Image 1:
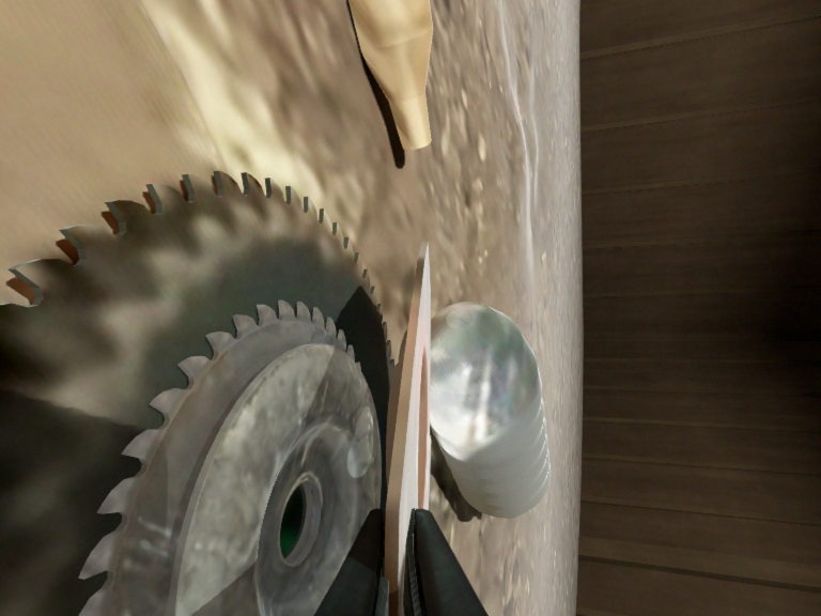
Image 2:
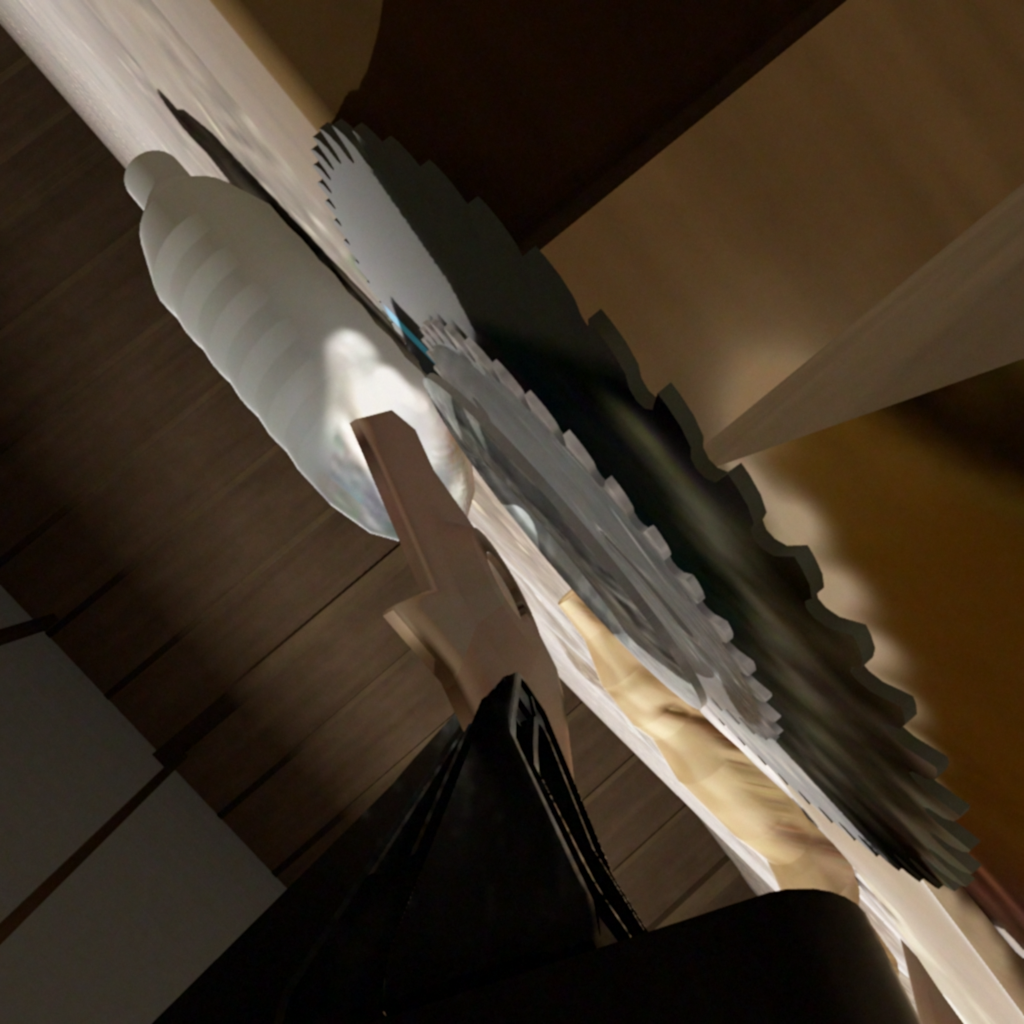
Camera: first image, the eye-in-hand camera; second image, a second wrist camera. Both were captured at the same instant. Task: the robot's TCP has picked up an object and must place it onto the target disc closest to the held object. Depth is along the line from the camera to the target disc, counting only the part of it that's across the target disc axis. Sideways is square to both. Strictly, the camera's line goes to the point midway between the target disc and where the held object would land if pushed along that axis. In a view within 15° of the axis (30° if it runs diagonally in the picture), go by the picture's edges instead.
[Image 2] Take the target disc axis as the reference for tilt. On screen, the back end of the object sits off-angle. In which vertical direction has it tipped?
Up
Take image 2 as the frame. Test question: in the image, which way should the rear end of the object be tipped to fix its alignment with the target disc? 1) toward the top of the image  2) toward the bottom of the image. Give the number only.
2
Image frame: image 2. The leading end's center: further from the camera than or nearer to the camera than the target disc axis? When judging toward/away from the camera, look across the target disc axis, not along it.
further
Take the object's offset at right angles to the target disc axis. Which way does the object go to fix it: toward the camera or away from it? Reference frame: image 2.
Toward the camera, 28 mm.
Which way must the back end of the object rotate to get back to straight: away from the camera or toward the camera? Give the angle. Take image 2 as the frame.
Toward the camera, 8°
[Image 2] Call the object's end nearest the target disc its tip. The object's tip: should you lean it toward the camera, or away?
away
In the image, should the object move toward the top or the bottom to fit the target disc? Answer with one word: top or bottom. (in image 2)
bottom
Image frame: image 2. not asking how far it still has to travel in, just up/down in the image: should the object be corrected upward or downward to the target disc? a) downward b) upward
a
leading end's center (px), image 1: (394, 429)
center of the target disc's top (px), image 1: (317, 514)
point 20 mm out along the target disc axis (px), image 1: (391, 524)
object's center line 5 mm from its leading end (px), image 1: (411, 430)
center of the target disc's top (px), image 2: (558, 564)
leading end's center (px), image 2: (507, 587)
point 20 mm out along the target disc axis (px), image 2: (492, 621)
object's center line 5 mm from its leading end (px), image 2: (491, 595)
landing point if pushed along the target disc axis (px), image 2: (543, 556)
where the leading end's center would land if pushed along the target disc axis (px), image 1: (354, 427)
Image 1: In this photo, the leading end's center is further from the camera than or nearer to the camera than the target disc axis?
further
